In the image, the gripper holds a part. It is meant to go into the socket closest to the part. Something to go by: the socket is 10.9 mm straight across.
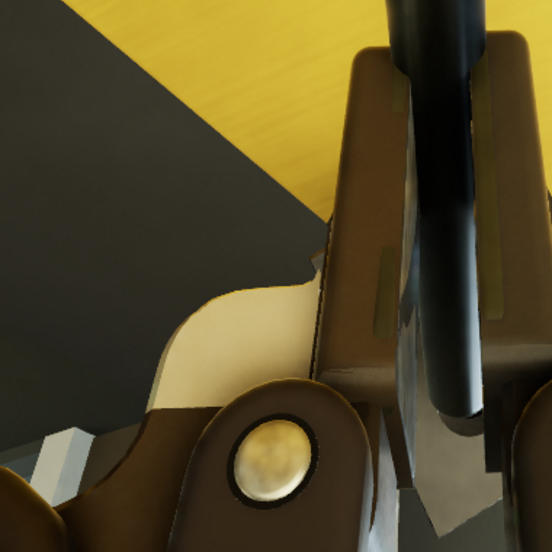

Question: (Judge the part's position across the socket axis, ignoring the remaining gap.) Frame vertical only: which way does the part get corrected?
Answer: Toward the bottom
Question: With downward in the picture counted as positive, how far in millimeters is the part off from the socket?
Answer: -1.7 mm
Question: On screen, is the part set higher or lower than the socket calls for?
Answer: higher
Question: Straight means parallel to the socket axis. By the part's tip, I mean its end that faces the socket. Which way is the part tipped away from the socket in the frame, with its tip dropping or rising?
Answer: dropping
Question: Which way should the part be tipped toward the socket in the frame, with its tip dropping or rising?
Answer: rising
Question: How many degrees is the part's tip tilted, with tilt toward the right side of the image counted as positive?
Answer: 3°
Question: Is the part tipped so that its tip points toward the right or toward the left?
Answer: Its tip points toward the right.
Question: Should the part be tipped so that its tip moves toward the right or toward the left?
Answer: Its tip should move toward the left.
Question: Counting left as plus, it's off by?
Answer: 1.8 mm
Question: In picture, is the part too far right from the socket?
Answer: No
